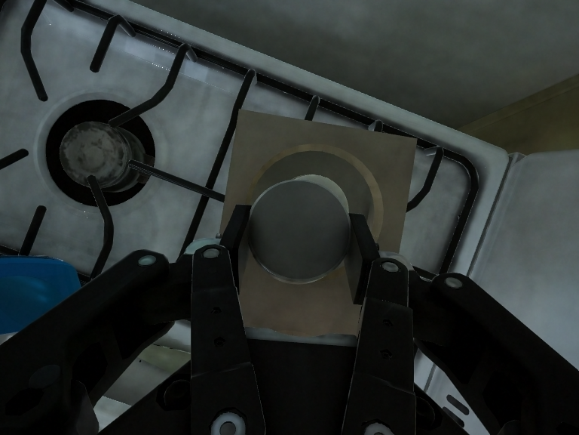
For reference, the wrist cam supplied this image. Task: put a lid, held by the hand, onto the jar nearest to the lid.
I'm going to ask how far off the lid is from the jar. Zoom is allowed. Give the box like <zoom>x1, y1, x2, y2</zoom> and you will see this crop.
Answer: <zoom>200, 160, 380, 340</zoom>
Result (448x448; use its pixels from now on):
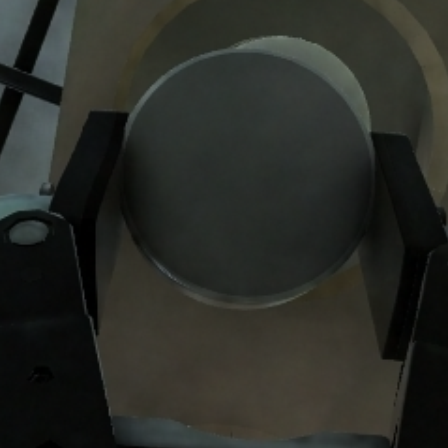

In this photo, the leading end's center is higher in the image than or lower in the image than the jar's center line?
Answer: Lower

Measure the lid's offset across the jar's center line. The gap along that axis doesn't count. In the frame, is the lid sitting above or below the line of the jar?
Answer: Below

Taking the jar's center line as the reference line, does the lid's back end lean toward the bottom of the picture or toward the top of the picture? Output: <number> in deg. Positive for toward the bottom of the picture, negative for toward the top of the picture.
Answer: -16.7

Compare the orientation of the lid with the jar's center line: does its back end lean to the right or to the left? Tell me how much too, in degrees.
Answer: Right, 0.2°

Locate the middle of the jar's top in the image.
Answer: (280, 128)

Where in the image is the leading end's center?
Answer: (242, 186)

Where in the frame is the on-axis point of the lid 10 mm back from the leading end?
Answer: (246, 173)

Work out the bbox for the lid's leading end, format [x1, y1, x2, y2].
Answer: [121, 72, 361, 309]

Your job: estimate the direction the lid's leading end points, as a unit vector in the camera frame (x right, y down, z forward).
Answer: [-0.05, 0.27, 0.96]

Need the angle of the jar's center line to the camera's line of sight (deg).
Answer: 6.9°

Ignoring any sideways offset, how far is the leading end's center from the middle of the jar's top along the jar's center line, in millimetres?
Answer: Unclear when looking along the axis: roughly 12 to 30 mm. A side view would help.

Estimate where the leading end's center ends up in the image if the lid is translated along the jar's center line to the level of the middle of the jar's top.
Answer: (234, 178)

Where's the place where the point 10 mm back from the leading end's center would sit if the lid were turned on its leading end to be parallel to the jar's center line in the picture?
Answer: (246, 190)
